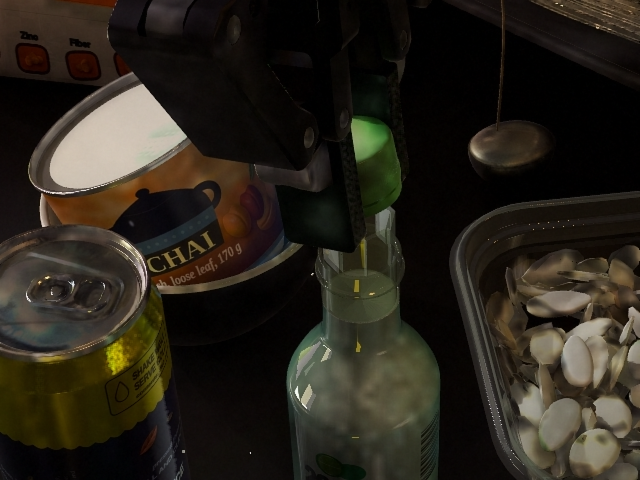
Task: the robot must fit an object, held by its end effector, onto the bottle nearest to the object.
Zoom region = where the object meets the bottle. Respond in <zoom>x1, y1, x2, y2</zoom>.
<zoom>280, 150, 410, 280</zoom>
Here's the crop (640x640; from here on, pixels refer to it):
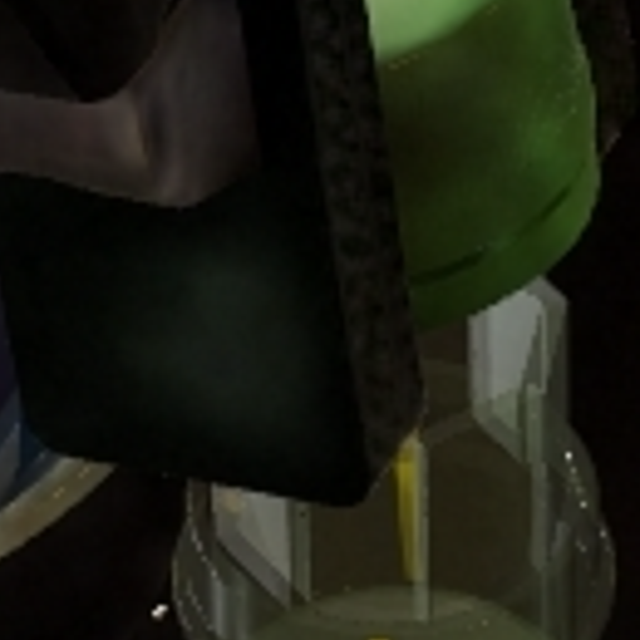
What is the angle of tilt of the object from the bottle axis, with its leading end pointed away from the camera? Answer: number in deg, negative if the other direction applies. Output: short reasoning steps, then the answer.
Leading end at [379, 208]
10 mm back along its center line: [347, 64]
If it were straight, that would be at [375, 70]
The difference has a component of 9.1 px away from the camera
At about 11.52 px/mm, that's 9.1 / 11.52 = 0.8 mm
Its upper end leans asin(0.8 / 10) = 5° that way, so its leading end points towards the camera
So: -5
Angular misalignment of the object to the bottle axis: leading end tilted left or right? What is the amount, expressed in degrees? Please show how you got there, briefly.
Leading end at [379, 208]
10 mm back along its center line: [347, 64]
If it were straight, that would be at [375, 70]
The difference has a component of 28.2 px left
At about 18.18 px/mm, that's 28.2 / 18.18 = 1.6 mm
Its upper end leans asin(1.6 / 10) = 9° that way, so its leading end points right
So: 9° right
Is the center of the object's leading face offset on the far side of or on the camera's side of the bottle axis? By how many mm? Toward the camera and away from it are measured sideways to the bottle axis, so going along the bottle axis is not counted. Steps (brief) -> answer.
Leading end at [379, 208], bottle at [387, 328]
Gap along the axis ≈ 8.5 mm
Pushed straight on, it lands at [382, 322]
Its miss has a component of 5.6 px away from the camera
Scale that way ≈ 11.65 px/mm
Offset = 5.6 / 11.65 = 0.5 mm
So: 0.5 mm to the far side
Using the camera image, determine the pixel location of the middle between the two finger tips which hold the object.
[341, 282]
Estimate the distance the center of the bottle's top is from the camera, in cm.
39.4 cm
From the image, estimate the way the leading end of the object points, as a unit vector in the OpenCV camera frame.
[0.19, 0.78, 0.60]
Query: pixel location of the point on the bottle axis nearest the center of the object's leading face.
[383, 214]
